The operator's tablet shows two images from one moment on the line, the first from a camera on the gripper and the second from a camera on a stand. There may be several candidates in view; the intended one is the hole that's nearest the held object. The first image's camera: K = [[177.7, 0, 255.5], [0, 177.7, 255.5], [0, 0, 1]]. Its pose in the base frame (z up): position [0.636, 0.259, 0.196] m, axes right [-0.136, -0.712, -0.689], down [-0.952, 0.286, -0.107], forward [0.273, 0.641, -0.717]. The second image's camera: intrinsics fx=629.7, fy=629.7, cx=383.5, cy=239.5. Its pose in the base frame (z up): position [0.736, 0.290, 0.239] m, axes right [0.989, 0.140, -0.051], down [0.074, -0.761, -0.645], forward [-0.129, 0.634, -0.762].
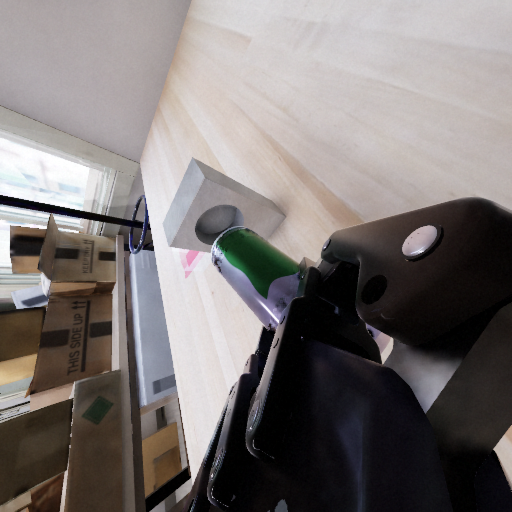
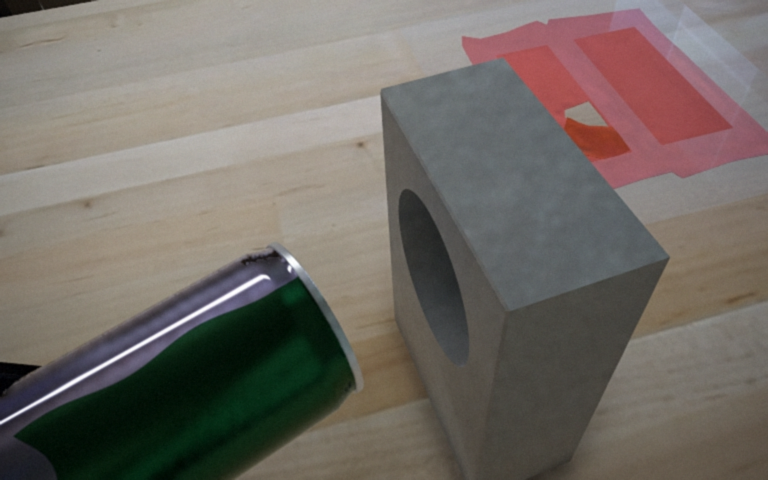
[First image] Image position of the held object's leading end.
[233, 249]
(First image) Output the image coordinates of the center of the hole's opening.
[220, 226]
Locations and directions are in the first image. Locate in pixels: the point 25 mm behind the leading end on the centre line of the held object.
[248, 262]
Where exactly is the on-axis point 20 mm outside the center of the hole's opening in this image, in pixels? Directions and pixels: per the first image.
[227, 238]
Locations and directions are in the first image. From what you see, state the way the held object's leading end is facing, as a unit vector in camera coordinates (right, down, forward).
[-0.61, -0.50, 0.61]
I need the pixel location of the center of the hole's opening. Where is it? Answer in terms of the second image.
[430, 277]
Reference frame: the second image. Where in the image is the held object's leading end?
[316, 316]
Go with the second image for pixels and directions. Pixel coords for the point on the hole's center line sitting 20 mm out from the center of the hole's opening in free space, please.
[368, 297]
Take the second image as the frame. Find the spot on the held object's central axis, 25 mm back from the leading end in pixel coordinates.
[241, 362]
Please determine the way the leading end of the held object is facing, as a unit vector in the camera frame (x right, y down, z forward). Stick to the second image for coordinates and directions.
[0.82, -0.49, 0.31]
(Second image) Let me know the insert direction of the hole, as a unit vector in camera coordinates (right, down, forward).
[0.94, -0.29, 0.18]
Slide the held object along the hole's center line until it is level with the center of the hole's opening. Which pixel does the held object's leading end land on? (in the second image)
[431, 279]
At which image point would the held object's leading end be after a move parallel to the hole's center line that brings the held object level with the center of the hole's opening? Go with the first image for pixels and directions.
[221, 226]
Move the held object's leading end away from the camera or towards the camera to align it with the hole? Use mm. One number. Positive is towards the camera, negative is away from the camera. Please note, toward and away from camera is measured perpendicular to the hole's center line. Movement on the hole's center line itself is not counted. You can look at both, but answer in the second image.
0.1
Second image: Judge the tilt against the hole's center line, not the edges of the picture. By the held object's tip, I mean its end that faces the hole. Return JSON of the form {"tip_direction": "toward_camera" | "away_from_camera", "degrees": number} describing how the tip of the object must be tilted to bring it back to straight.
{"tip_direction": "toward_camera", "degrees": 7}
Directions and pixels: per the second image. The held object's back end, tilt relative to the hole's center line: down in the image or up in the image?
Down
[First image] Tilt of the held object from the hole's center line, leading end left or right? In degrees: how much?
13° left
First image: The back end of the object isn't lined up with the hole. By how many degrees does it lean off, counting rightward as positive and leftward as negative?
+13°
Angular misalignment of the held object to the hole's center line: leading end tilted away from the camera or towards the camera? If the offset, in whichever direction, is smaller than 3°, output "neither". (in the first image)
Away
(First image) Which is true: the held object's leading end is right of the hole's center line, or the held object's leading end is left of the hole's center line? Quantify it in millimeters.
0.5 mm right
